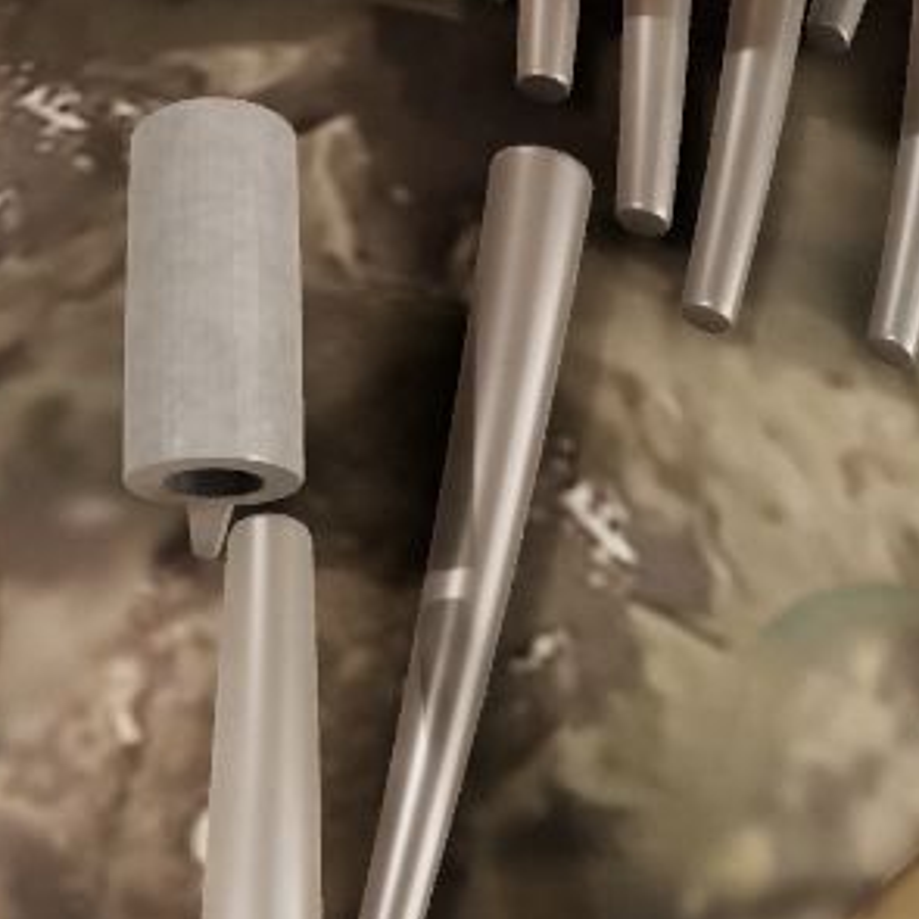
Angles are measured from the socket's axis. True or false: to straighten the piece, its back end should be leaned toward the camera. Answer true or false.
false
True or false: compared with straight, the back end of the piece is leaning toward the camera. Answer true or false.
true
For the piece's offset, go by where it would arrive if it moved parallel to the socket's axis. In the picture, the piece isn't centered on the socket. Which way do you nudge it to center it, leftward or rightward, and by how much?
Leftward, 7 mm
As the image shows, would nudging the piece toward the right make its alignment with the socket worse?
Yes
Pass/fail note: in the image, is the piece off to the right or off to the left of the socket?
Off to the right
